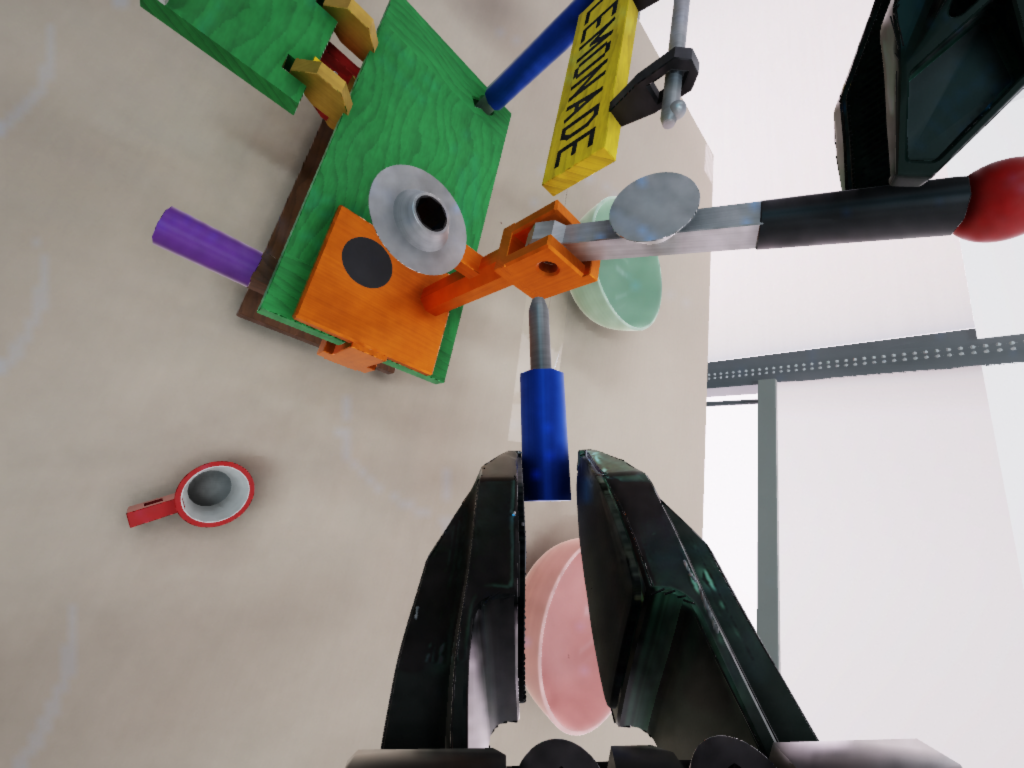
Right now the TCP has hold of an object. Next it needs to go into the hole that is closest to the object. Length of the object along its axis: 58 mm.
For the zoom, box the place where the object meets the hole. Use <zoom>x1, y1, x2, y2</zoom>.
<zoom>420, 170, 650, 400</zoom>
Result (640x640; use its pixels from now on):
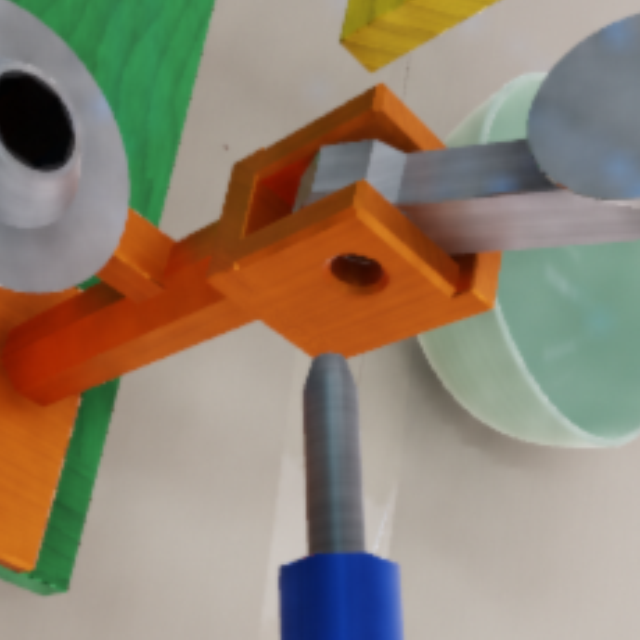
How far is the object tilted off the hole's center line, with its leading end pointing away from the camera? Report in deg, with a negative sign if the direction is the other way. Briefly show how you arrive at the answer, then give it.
If it were straight, the object would be seen about 61° from end-on
It's seen about 60° from end-on
Its tail end leans 61 - 60 = 1° towards the camera, so its leading end points away from the camera
Answer: 1
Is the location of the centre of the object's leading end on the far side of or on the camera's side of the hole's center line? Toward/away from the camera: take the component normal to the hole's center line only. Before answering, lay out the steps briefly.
Leading end at (328, 359), hole at (355, 274)
Gap along the axis ≈ 16.5 mm
Pushed straight in, it lands at (354, 231)
Its miss has a component of 42.2 px towards the camera
Scale that way ≈ 5.15 px/mm
Offset = 42.2 / 5.15 = 8.2 mm
Answer: camera's side
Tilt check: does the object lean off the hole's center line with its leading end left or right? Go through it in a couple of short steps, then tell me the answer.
Leading end at (328, 359)
20 mm back along its center line: (336, 531)
If it were straight, that would be at (294, 529)
The difference has a component of 41.1 px right
At about 9.72 px/mm, that's 41.1 / 9.72 = 4.2 mm
Its tail end leans asin(4.2 / 20) = 12° that way, so its leading end points left
Answer: left
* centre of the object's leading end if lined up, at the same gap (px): (331, 396)
